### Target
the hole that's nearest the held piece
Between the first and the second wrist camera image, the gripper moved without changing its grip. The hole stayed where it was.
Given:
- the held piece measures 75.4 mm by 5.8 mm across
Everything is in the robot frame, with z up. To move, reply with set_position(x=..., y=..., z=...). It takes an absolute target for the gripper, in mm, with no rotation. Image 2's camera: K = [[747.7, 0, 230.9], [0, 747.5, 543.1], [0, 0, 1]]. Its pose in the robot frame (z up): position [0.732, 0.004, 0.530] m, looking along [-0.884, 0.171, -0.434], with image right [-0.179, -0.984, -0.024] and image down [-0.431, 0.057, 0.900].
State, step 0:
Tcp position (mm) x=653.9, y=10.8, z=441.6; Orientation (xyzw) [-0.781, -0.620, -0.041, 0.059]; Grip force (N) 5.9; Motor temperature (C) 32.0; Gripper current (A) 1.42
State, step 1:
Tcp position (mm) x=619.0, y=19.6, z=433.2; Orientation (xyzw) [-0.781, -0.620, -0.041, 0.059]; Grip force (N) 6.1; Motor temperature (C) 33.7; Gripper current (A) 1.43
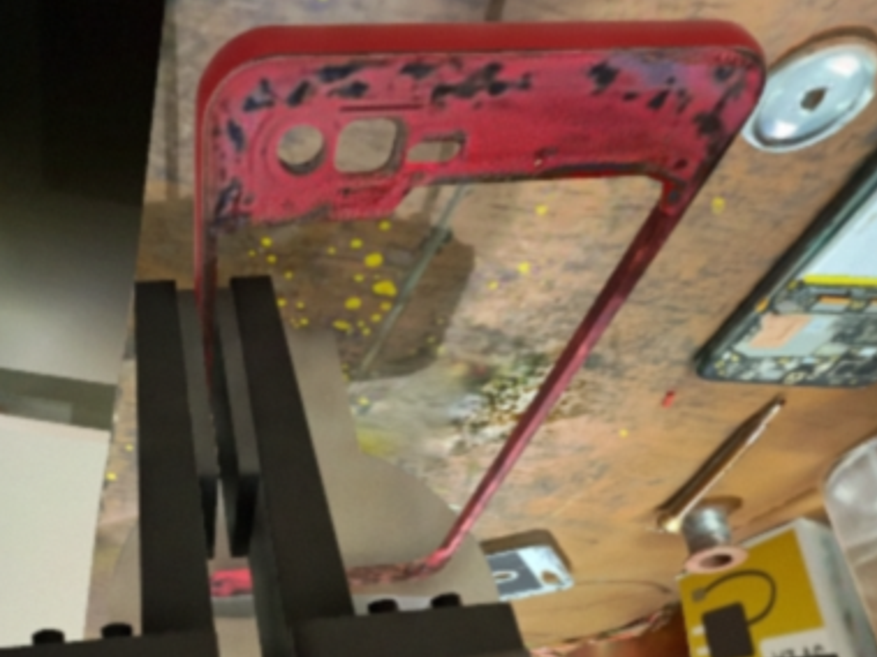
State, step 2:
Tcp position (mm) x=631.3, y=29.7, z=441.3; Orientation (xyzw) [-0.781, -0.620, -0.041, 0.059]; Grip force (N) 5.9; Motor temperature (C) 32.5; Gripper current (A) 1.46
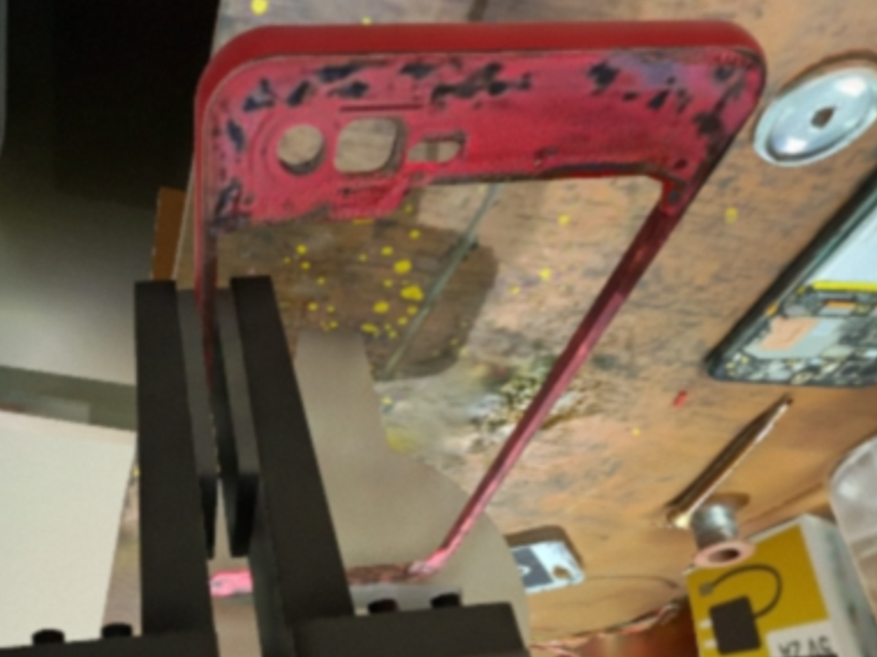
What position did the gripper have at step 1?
x=619.0, y=19.6, z=433.2
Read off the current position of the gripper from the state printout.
x=631.3, y=29.7, z=441.3
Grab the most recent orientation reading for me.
[-0.781, -0.620, -0.041, 0.059]
